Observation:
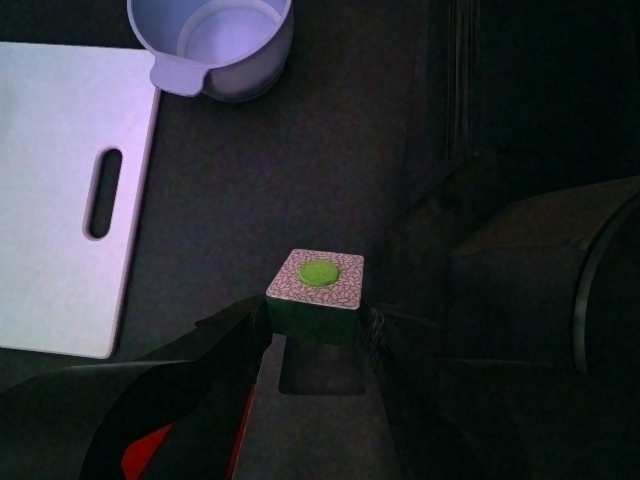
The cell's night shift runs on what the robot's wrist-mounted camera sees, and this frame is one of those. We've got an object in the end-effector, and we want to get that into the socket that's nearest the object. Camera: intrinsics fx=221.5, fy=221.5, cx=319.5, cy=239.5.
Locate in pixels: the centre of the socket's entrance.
(322, 352)

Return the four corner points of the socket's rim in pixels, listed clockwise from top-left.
(289, 321), (356, 320), (368, 395), (276, 395)

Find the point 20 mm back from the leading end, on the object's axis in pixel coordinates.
(320, 275)

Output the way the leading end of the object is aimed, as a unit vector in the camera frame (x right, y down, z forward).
[0.01, 0.89, 0.47]

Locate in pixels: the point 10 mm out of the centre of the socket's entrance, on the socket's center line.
(322, 340)

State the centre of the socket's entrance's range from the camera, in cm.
13.3 cm

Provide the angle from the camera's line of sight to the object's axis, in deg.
45 degrees

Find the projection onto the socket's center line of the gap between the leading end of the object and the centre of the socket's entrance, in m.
0.0288 m

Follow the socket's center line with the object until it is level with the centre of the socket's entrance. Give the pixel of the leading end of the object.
(321, 346)

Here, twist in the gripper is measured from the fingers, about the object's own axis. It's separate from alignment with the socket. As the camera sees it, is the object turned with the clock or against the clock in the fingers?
with

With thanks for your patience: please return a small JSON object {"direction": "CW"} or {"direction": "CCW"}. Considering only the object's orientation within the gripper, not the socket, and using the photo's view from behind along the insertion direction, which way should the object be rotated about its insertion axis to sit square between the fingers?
{"direction": "CCW"}

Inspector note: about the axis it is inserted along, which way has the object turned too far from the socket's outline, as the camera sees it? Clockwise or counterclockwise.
clockwise

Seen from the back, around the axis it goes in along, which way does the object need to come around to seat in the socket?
Counterclockwise

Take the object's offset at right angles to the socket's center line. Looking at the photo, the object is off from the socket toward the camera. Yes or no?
No

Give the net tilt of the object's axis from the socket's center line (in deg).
1 degree
